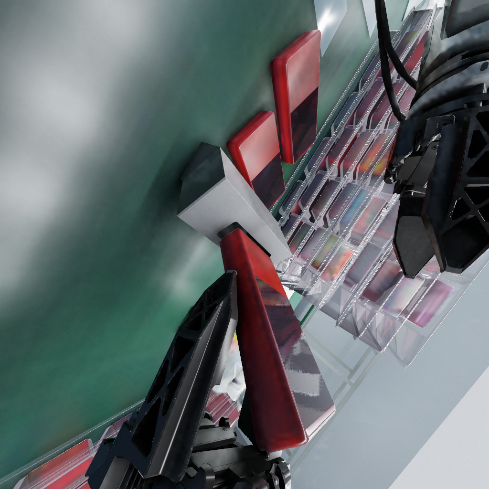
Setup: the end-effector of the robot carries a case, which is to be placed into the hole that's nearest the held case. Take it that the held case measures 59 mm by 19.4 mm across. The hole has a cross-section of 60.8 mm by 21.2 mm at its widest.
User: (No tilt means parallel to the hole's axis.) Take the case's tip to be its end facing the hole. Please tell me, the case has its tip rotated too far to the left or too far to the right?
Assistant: Too far to the left.
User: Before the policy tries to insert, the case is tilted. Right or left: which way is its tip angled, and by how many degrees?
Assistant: Left, 4 degrees
